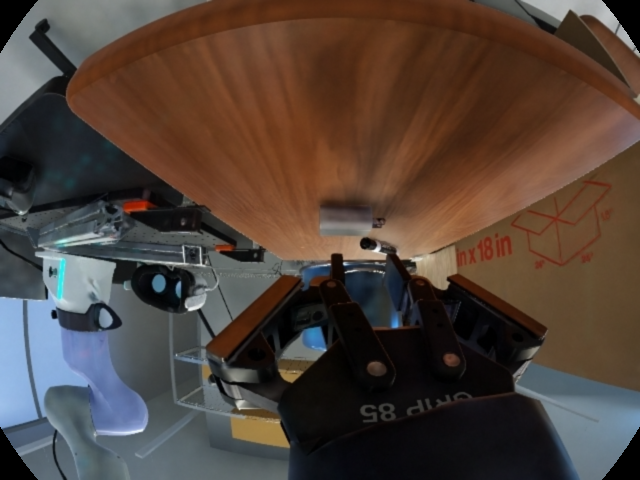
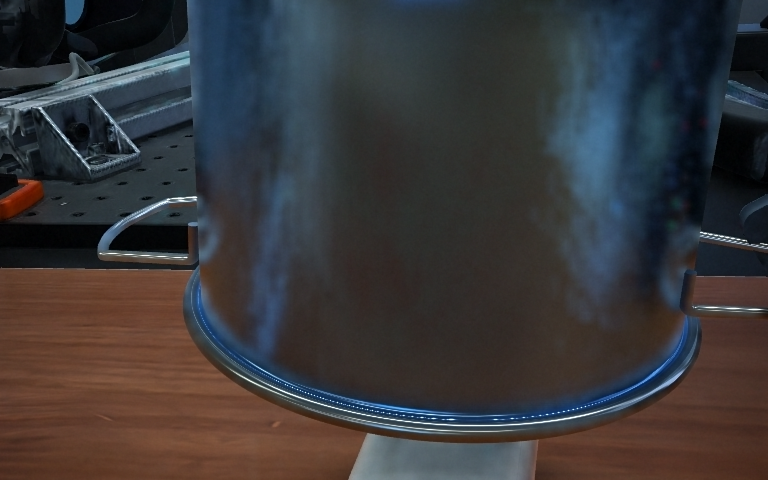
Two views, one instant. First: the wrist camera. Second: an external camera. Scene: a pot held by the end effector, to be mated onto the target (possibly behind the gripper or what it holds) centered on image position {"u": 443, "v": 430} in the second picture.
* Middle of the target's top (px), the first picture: (344, 233)
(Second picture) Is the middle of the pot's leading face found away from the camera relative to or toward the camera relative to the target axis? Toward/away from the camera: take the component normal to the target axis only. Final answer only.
Toward
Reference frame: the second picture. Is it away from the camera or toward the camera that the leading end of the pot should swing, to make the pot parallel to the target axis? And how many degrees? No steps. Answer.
0.9 degrees toward
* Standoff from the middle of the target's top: 34.9 mm
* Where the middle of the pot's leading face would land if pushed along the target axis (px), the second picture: (442, 449)
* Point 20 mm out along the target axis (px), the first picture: (344, 254)
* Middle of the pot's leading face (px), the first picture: (352, 270)
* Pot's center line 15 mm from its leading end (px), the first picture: (352, 286)
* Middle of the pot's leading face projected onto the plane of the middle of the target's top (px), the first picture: (351, 233)
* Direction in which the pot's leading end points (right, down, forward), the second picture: [-0.03, 0.92, 0.39]
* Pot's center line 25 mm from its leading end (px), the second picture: (445, 179)
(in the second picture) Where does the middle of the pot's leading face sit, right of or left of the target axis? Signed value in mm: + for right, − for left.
-0.3
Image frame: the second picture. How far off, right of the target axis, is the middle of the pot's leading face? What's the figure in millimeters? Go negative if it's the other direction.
-0.3
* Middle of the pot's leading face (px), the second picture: (437, 299)
